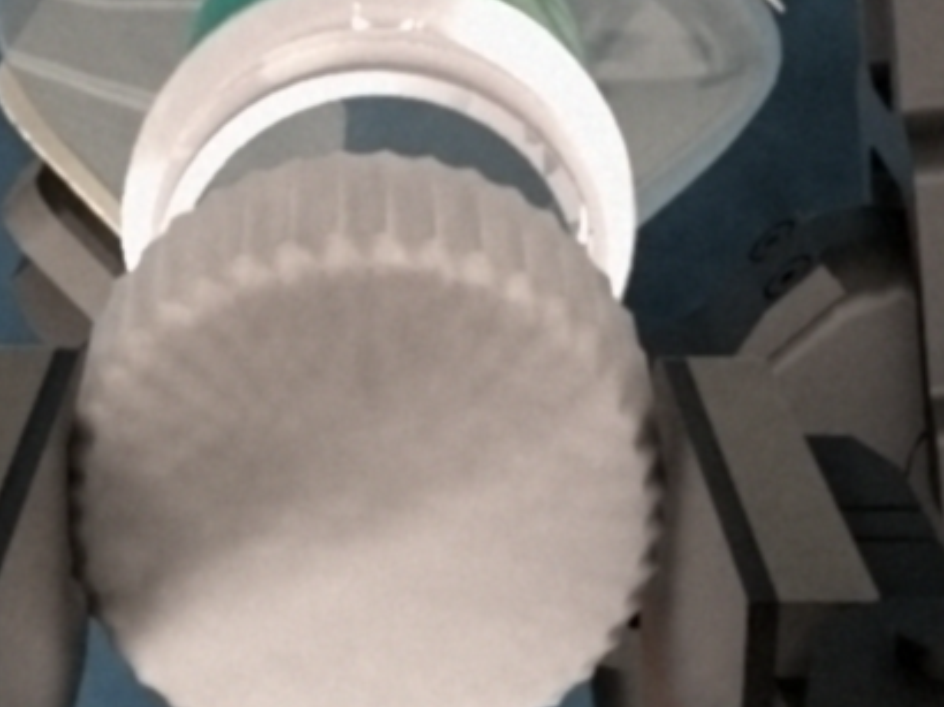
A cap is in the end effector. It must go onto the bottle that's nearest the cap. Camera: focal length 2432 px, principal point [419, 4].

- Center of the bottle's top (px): [376, 288]

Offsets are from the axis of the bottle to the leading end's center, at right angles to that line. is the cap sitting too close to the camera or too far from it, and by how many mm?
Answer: too far from the camera, 5 mm

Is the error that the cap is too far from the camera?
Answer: Yes
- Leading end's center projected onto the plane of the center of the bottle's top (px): [367, 363]
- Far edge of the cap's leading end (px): [351, 653]

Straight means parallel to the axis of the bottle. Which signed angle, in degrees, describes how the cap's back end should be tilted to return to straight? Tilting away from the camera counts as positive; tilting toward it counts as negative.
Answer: -6.1°

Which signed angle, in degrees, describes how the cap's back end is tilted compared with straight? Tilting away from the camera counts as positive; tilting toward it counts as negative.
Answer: +6.1°
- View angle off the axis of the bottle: 19.3°

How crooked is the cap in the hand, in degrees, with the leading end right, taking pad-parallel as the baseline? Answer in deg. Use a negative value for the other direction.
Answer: -0.2
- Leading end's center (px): [364, 408]
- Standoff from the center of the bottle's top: 8 mm
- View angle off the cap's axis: 28.3°
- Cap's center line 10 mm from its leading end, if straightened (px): [361, 471]
